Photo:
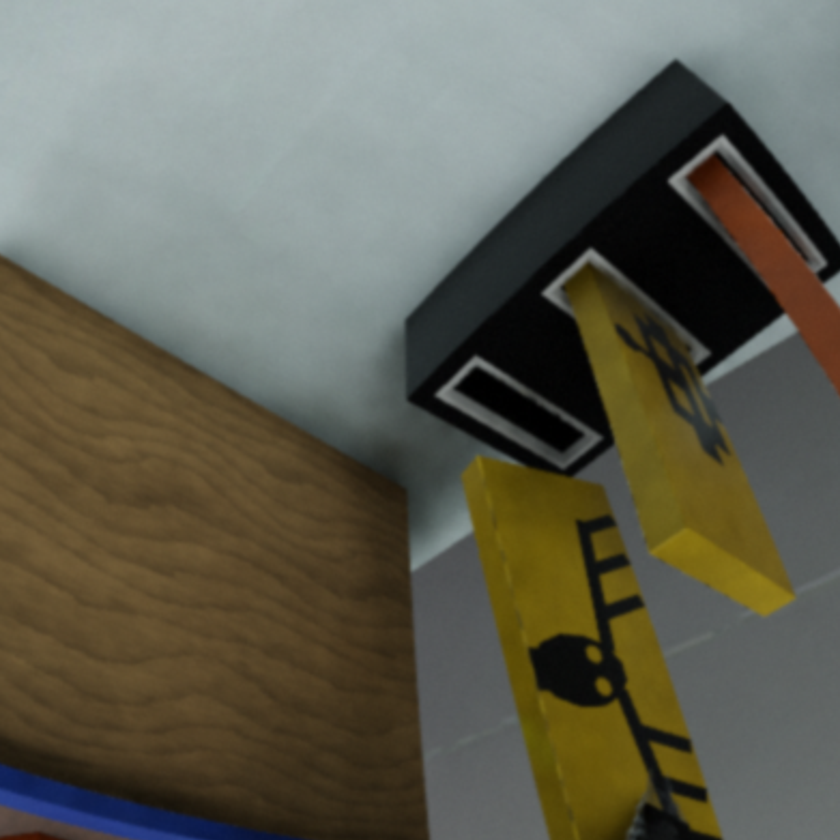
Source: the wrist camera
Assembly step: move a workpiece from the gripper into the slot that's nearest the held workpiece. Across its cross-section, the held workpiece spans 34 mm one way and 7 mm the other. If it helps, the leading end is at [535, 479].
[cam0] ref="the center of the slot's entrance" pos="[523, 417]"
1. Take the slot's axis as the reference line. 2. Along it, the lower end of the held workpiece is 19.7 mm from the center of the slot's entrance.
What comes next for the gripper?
Tilt the workpiece's back end 5° to the left and 7° toward the viewer, pivoting on its leading end. Twist it 10° clockwise, as seen from its back end. Then slide it straight in.
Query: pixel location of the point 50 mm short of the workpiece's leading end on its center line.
[600, 698]
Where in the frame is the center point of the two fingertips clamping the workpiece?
[636, 825]
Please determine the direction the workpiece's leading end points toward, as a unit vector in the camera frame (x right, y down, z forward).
[-0.24, -0.83, 0.50]
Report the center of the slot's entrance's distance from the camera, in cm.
16.7 cm
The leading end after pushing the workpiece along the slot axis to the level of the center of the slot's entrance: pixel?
[523, 417]
